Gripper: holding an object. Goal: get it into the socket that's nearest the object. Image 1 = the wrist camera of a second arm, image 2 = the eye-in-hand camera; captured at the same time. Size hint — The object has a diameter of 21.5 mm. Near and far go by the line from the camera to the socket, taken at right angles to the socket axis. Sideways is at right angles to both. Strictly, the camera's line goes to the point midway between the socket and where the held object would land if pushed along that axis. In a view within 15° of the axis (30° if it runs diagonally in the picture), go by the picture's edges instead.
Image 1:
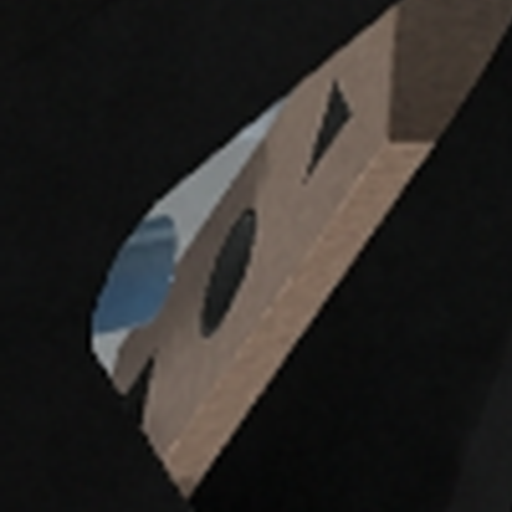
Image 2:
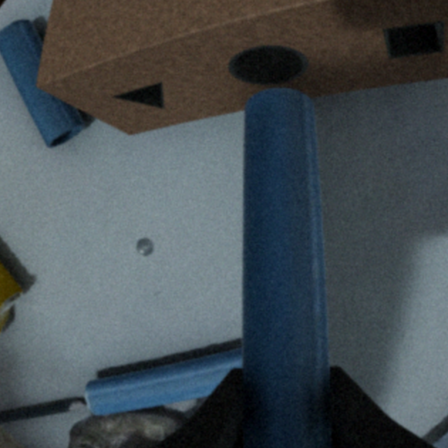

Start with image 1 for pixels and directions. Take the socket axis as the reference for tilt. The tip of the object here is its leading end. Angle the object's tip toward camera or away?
toward
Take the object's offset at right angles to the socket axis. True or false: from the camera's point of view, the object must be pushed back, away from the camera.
False
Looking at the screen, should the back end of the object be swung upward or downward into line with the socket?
upward
